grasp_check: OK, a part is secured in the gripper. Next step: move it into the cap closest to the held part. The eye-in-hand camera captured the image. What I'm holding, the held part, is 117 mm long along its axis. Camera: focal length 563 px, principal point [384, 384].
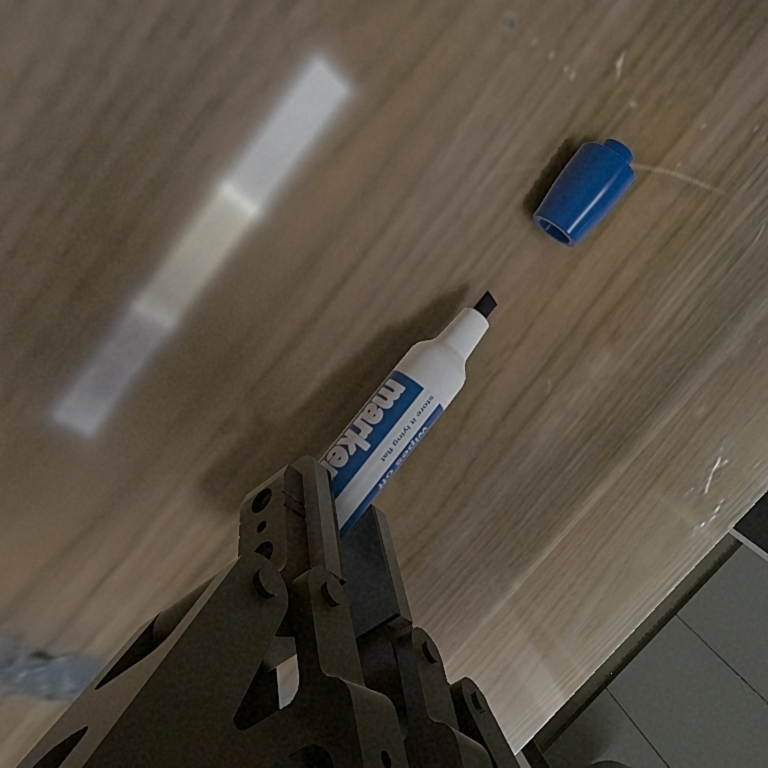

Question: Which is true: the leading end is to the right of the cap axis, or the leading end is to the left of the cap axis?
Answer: left
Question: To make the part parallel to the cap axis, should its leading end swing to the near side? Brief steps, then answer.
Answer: If it were straight, the part would be seen about 84° from end-on
It's seen about 68° from end-on
Its back end leans 84 - 68 = 16° to the near side, so its leading end points to the far side
So: yes
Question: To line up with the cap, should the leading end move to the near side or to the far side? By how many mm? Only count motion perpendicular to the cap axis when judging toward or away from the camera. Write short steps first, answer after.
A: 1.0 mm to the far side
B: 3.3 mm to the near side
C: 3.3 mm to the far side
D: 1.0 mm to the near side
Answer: Leading end at [492, 292], cap at [553, 231]
Gap along the axis ≈ 24.6 mm
Pushed straight in, it lands at [547, 223]
Its miss has a component of 3.0 px to the near side
Scale that way ≈ 0.9 px/mm
Offset = 3.0 / 0.9 = 3.3 mm
So: C
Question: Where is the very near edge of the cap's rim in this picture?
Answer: [557, 227]
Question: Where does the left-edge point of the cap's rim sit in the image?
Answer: [539, 220]
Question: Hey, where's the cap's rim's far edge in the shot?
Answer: [550, 235]
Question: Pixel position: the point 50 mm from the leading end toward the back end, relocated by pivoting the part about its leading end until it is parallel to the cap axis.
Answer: [387, 425]
